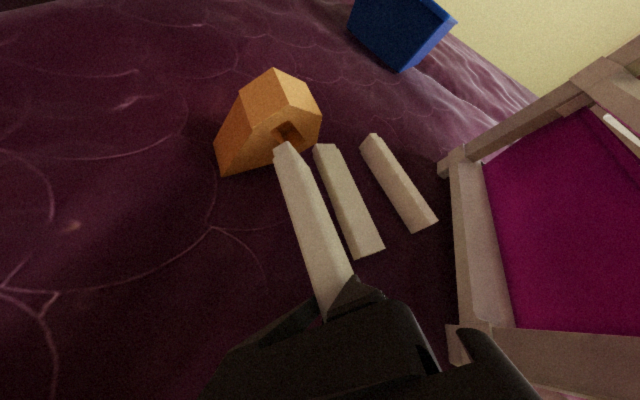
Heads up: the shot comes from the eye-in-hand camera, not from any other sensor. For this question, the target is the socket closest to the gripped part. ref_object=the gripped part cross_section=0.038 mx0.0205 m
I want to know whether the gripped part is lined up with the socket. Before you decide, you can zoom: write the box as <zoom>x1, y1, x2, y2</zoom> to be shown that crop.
<zoom>180, 70, 470, 360</zoom>
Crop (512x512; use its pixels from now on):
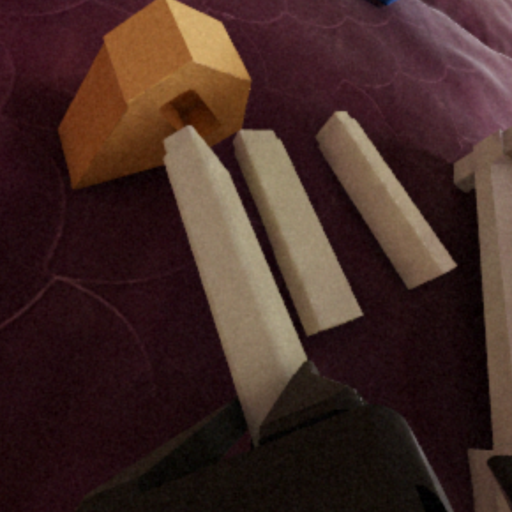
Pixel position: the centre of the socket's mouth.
[191, 118]
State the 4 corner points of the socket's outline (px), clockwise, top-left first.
[155, 109], [192, 86], [222, 125], [191, 143]
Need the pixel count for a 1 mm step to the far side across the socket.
1.2
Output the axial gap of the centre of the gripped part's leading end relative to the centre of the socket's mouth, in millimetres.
25 mm
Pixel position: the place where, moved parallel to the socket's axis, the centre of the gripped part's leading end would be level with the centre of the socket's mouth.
[177, 114]
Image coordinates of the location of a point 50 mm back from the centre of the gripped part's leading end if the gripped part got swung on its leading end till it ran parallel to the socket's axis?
[226, 236]
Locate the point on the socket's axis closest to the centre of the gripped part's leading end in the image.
[206, 153]
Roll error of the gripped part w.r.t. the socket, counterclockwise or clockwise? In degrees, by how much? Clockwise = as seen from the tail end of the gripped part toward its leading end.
Clockwise, 1.1 deg
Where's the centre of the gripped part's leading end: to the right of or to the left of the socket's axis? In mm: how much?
Left, 6 mm
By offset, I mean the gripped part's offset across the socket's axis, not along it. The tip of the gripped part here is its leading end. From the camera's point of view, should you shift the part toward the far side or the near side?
The far side
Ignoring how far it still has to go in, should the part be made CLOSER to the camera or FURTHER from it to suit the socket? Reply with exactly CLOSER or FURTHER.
FURTHER
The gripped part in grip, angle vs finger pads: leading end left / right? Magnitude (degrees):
0.0 deg
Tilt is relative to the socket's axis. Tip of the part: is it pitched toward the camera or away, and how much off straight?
Away, 7.4°
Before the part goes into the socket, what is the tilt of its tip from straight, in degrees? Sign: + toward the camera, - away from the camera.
-7.4°
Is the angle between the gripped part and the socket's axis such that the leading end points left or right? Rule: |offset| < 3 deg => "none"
none
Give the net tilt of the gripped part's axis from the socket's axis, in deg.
7.5 deg
